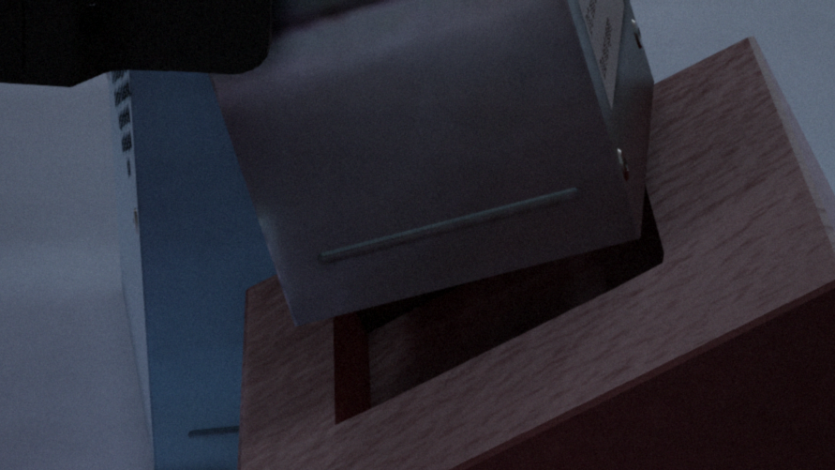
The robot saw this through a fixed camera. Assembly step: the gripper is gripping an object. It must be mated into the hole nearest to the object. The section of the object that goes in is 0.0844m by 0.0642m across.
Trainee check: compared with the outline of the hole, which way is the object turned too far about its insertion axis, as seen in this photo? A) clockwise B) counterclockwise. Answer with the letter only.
A
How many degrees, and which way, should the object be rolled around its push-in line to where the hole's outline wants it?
7.1° counterclockwise.
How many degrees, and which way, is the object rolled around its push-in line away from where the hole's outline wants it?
7.1° clockwise.
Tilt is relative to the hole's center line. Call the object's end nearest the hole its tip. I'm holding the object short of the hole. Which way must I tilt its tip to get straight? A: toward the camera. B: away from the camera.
A
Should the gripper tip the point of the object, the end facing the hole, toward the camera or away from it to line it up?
Toward the camera
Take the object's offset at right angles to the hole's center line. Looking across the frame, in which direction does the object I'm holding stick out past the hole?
To the right.
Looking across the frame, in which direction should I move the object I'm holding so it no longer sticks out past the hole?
To the left.
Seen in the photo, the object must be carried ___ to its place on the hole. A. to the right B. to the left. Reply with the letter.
B
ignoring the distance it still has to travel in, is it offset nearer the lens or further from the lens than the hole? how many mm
further from the lens, 4.7 mm
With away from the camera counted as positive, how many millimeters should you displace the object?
-4.7 mm
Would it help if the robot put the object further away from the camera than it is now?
No
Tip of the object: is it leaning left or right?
Left.
